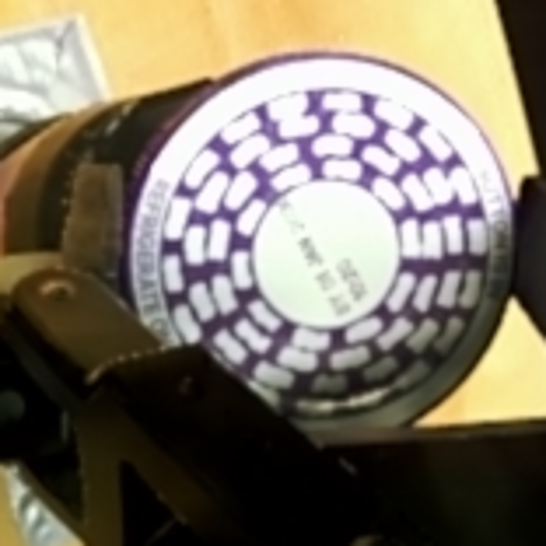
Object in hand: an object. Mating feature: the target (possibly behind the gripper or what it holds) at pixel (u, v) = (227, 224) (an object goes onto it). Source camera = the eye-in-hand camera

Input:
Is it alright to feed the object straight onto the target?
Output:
No. Swing the object's tail end 7.3° up in the image and 25.2° away from the camera, pivoting on its leading end. Shift the object 9.2 mm up in the image and 3.2 mm away from the camera. Then push it straight on.
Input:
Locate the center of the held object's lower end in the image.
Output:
[318, 250]
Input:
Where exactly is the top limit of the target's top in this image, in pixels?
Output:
[185, 79]
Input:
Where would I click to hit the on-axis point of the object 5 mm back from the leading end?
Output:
[324, 253]
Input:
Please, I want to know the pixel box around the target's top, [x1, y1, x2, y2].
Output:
[83, 77, 351, 375]
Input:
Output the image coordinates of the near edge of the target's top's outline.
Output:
[88, 260]
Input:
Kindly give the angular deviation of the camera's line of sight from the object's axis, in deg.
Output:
12.7°
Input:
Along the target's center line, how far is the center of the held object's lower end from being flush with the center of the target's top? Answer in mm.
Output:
32.4 mm
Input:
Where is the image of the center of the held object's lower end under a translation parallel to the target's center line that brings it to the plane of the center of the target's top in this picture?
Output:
[226, 273]
